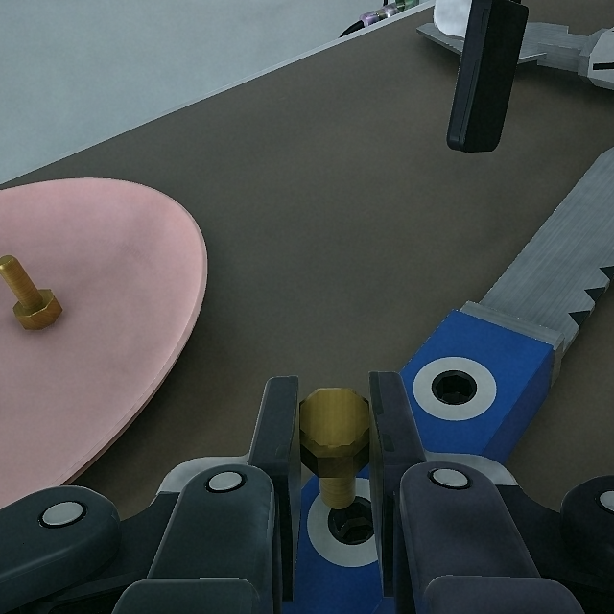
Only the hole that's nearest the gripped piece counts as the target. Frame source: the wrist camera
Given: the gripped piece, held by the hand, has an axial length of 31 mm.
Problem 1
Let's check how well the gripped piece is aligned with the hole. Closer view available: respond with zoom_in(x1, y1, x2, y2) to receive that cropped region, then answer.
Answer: zoom_in(240, 400, 440, 600)
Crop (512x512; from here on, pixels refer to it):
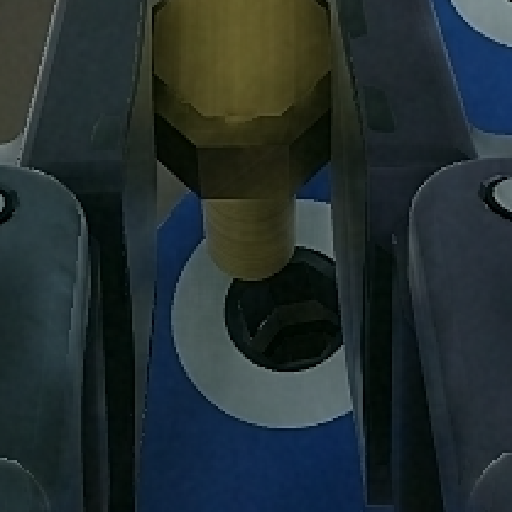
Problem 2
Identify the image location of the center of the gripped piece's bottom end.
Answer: (251, 248)
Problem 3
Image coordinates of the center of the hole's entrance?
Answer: (288, 306)
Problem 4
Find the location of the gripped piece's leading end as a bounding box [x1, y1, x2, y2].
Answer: [209, 210, 293, 288]
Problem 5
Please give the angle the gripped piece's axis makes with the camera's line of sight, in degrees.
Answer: 29°
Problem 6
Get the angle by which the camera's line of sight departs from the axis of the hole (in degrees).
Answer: 28°
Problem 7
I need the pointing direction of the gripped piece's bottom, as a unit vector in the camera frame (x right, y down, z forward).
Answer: [0.06, 0.73, 0.69]
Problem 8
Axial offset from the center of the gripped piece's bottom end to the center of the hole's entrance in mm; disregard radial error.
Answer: 2.6 mm
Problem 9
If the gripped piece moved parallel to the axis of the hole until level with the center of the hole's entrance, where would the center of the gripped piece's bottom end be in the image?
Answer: (255, 263)
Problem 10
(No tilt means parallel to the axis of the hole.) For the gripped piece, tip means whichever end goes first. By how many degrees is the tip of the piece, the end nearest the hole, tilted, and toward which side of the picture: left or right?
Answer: 7° to the left
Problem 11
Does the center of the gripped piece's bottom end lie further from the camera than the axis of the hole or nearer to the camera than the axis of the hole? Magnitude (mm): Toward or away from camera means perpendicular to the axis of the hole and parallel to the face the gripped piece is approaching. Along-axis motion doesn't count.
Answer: Further, 4.9 mm
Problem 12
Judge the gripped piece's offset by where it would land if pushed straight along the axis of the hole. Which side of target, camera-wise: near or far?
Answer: Far.
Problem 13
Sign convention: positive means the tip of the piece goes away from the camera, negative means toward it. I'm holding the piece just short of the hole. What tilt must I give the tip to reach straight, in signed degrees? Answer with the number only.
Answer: -3
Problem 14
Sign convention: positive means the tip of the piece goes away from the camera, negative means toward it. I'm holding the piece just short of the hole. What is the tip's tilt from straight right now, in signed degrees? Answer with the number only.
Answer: 3
